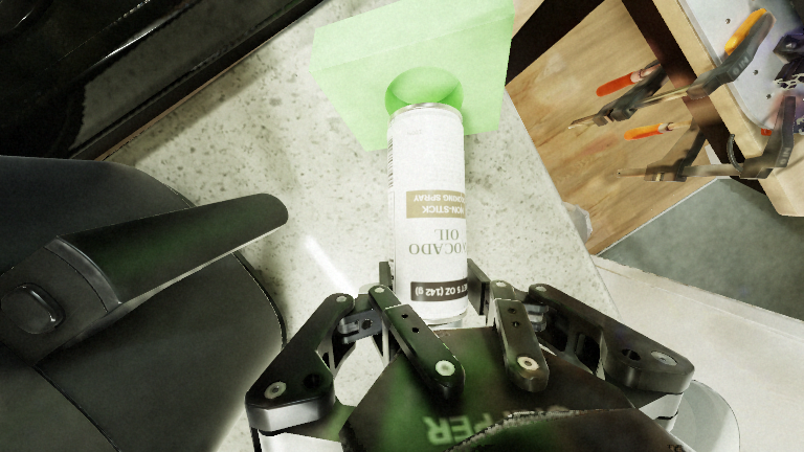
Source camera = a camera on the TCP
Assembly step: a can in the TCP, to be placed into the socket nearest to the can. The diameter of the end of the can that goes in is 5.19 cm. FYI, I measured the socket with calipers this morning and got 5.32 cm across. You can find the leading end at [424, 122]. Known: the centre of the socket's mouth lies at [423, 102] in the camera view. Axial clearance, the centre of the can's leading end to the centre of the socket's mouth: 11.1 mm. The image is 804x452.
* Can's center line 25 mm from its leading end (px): [425, 157]
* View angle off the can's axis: 64.3°
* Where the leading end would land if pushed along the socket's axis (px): [424, 109]

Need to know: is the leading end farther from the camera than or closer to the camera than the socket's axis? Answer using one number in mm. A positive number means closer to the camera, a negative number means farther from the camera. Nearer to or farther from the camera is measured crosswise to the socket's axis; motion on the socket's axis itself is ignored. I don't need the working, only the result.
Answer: -6.3

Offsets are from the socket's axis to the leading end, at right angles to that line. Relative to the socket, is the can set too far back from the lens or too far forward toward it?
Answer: Too far back from the lens, 6.3 mm.

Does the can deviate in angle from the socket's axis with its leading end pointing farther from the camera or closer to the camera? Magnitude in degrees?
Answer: 15.0° closer

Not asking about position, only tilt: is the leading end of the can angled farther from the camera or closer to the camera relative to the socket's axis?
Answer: Closer
